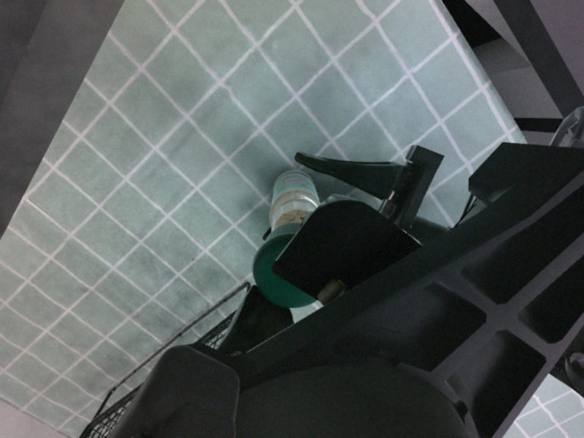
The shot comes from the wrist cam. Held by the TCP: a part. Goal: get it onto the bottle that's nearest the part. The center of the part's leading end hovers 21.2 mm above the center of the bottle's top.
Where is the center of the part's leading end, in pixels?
(295, 252)
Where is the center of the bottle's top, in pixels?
(297, 233)
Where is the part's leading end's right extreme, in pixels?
(327, 251)
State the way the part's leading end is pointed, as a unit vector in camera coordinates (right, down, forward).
[0.05, -0.31, 0.95]
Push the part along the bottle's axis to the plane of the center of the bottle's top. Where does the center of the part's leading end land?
(294, 236)
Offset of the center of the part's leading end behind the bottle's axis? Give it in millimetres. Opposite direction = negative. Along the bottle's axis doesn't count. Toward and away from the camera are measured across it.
2.0
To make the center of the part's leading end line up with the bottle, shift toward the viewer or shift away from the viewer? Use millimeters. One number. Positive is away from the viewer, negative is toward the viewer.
-2.0
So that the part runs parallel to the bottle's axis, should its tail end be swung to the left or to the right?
Right
